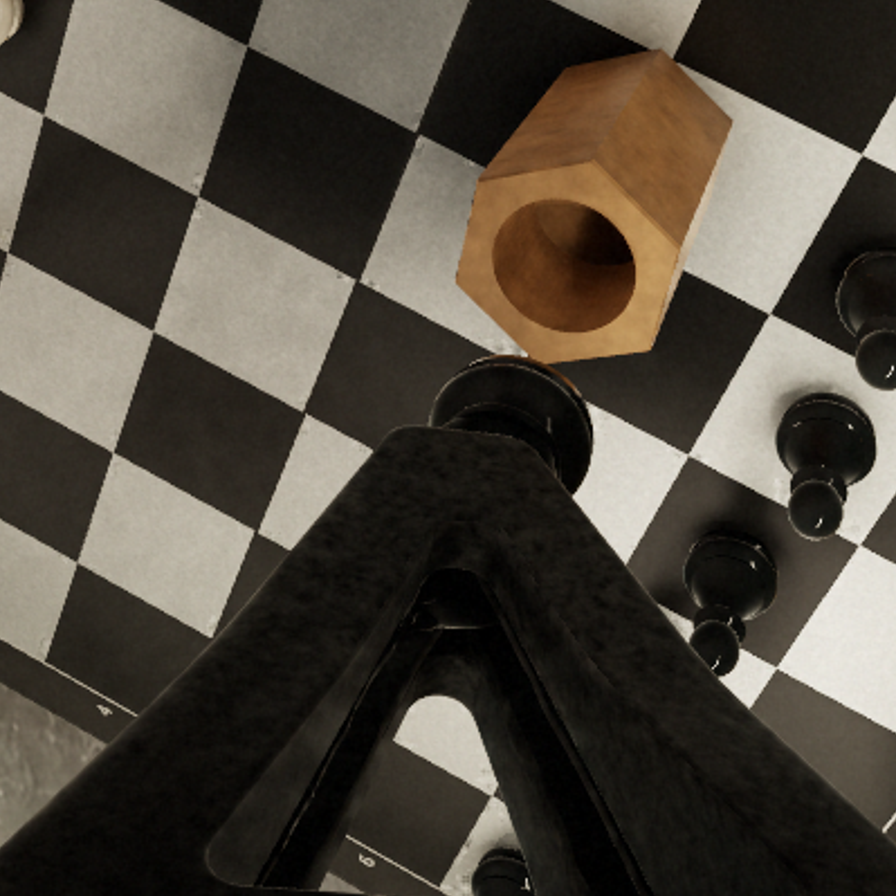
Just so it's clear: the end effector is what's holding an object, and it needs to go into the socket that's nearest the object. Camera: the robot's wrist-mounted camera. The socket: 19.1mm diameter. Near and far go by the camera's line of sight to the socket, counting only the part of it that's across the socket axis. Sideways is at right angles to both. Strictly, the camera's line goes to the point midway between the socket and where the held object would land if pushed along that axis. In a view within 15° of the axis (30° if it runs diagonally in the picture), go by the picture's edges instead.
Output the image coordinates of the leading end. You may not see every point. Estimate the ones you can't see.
(519, 418)
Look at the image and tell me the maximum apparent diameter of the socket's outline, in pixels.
150 px
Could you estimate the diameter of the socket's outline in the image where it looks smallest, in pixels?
127 px
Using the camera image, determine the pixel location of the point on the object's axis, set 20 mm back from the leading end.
(462, 534)
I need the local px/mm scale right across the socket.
7.8
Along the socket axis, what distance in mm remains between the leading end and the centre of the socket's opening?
25.6 mm
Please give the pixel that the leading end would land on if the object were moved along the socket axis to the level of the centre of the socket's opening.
(577, 308)
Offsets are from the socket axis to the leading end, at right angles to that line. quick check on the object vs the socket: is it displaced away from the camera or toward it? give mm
away from the camera, 4.4 mm
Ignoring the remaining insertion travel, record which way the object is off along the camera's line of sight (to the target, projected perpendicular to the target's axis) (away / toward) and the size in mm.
Away, 4.4 mm
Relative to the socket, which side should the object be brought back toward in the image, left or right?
Left
